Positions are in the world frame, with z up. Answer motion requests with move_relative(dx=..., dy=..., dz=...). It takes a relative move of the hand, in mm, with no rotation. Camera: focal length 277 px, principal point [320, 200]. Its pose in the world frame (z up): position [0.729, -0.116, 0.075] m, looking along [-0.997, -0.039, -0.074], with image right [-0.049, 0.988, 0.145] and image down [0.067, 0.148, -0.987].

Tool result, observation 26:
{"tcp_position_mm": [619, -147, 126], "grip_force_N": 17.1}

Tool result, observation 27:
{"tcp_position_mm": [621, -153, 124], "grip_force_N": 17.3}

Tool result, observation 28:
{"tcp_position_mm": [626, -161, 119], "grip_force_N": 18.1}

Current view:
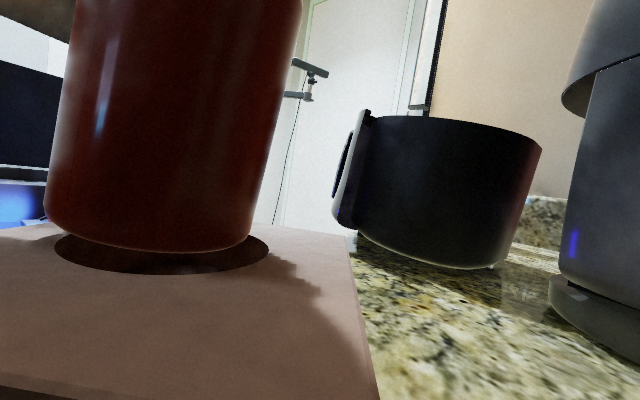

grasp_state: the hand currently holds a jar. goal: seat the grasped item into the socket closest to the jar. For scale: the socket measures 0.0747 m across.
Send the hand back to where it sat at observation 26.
move_relative(dx=-7, dy=14, dz=7)
